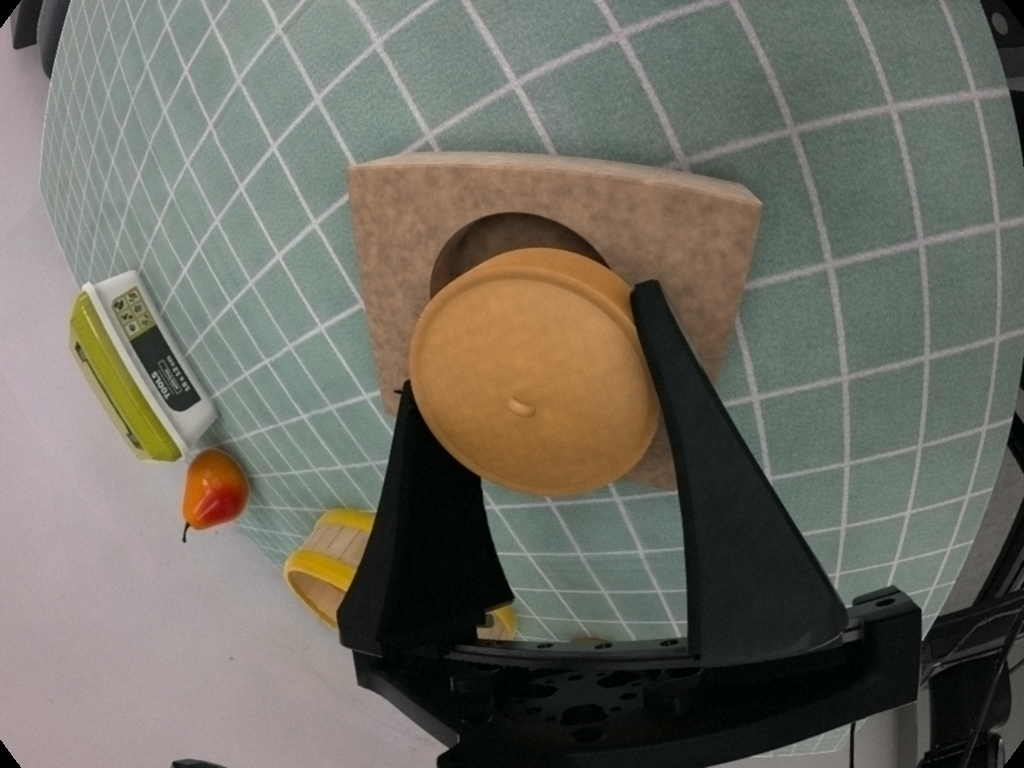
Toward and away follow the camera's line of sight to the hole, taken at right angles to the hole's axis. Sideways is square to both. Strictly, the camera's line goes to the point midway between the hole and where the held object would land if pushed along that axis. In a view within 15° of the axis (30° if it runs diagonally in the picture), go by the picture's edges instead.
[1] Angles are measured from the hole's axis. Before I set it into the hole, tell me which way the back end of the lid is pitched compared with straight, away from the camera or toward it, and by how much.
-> Toward the camera by 6°
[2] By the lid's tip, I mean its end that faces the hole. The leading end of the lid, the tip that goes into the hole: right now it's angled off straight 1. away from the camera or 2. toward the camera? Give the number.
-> 1
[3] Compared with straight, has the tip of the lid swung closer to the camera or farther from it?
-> farther
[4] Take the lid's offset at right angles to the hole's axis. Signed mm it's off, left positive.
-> -13.4 mm
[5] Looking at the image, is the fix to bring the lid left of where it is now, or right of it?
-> The fix is to bring it left.
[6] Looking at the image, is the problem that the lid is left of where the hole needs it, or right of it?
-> It's right of it.
